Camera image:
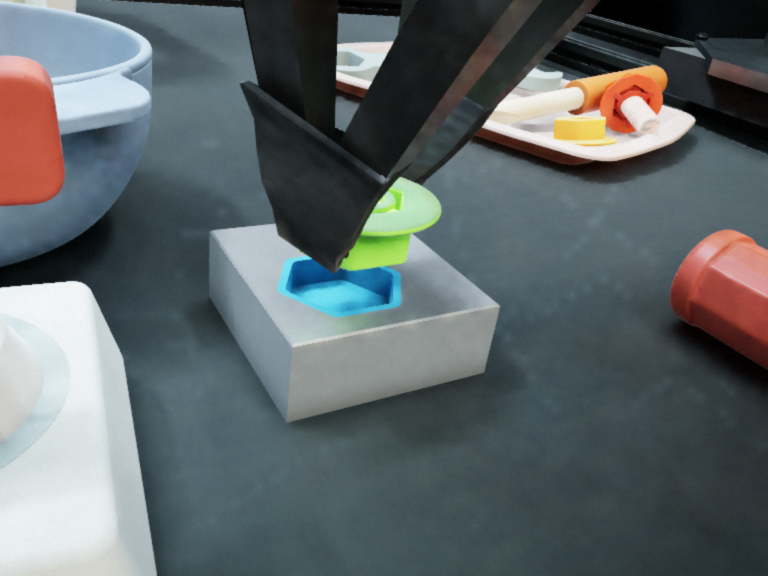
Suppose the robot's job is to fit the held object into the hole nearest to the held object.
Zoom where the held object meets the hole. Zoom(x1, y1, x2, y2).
zoom(230, 190, 430, 390)
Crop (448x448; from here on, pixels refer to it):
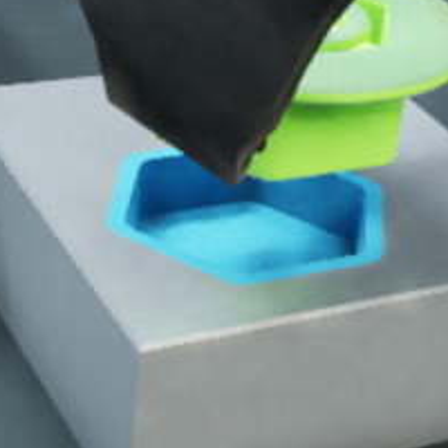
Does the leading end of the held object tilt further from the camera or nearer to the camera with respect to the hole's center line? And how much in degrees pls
nearer, 1°
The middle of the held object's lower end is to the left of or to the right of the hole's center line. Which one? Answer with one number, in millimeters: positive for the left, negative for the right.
-2
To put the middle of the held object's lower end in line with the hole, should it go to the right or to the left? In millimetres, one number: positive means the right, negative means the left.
-2
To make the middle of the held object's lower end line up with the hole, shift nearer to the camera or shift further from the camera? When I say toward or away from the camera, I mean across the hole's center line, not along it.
further
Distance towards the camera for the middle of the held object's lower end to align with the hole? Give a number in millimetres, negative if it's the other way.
-3
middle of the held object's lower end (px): (275, 122)
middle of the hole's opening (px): (249, 204)
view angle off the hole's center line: 61°
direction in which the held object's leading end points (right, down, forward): [-0.12, 0.87, 0.47]
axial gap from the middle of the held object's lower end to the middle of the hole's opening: 11 mm
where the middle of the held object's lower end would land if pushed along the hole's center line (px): (264, 219)
